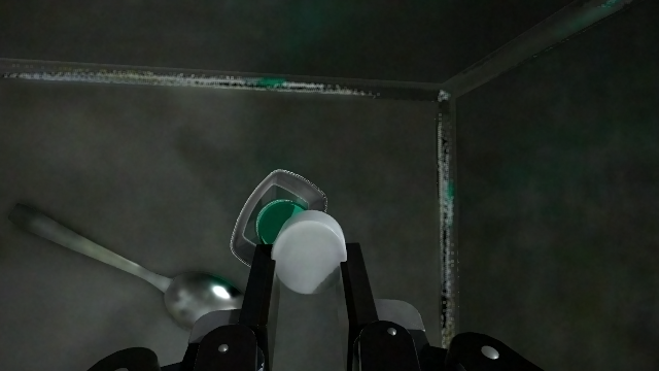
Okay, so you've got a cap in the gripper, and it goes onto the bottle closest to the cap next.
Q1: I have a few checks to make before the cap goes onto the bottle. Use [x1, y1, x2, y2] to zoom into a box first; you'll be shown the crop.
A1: [200, 150, 370, 320]
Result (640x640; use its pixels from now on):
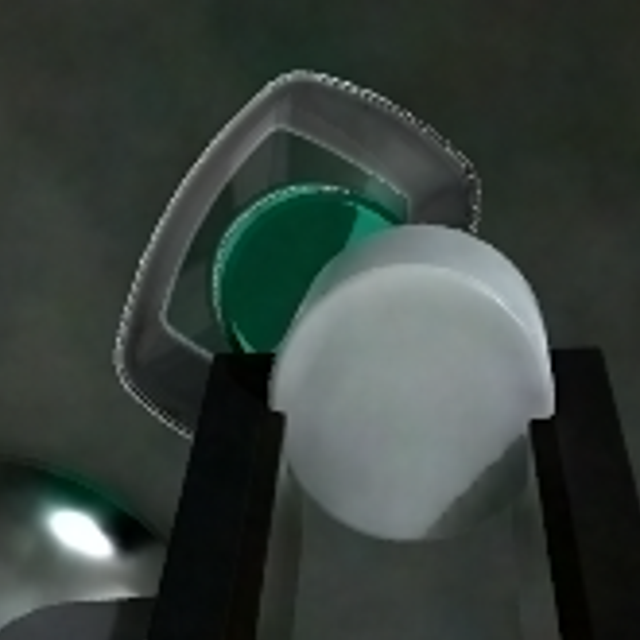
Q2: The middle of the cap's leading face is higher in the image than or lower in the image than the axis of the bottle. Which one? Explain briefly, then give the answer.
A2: Leading end at [420, 348], bottle at [327, 296]
Gap along the axis ≈ 5.1 mm
Pushed straight on, it lands at [411, 341]
Its miss has a component of 46.7 px down in the image
Scale that way ≈ 10.48 px/mm
Offset = 46.7 / 10.48 = 4.5 mm
=> Lower
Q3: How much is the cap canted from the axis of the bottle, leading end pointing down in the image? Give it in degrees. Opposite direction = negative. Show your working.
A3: Leading end at [420, 348]
10 mm back along its center line: [415, 378]
If it were straight, that would be at [438, 362]
The difference has a component of 15.6 px down in the image
At about 11.71 px/mm, that's 15.6 / 11.71 = 1.3 mm
Its back end leans asin(1.3 / 10) = 7° that way, so its leading end points up in the image
=> -7
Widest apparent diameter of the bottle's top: 216 px
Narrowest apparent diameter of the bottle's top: 207 px
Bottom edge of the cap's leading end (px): [420, 470]
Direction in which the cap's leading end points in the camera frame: [-0.01, -0.11, 0.99]
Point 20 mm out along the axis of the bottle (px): [350, 318]
